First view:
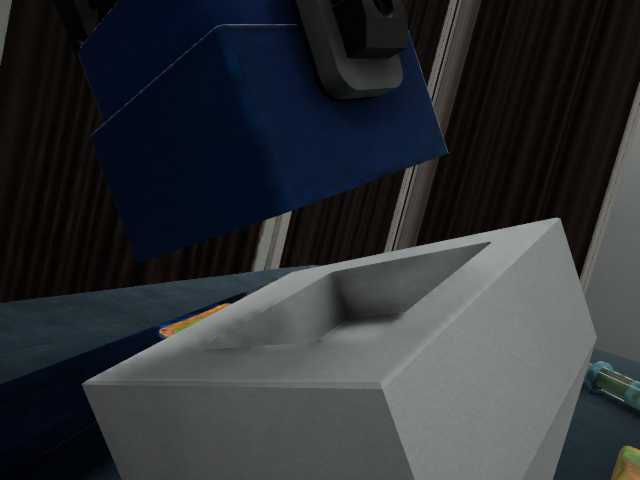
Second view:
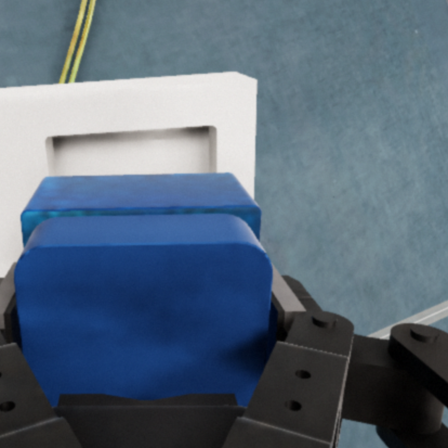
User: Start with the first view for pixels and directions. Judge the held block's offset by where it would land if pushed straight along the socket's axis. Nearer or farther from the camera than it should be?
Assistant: nearer

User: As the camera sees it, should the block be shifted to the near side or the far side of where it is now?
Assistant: the far side

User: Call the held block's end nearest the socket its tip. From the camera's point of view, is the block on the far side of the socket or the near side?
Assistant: The near side

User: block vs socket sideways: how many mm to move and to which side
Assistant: 5.7 mm, right

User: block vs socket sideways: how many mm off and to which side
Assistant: 5.7 mm, left
